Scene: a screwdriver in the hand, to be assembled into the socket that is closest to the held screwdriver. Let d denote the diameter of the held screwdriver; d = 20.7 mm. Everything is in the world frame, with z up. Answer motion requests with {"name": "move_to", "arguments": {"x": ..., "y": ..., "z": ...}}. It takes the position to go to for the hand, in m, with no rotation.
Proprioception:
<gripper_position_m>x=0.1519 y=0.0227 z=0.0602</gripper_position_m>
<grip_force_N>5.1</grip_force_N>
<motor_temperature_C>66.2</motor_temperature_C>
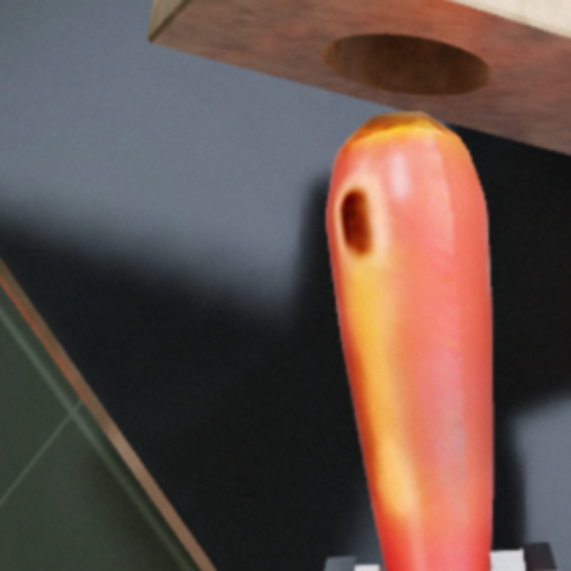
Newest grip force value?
5.1 N

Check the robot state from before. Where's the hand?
x=0.1519 y=0.0227 z=0.0602

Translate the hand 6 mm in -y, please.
{"name": "move_to", "arguments": {"x": 0.1519, "y": 0.0167, "z": 0.0602}}
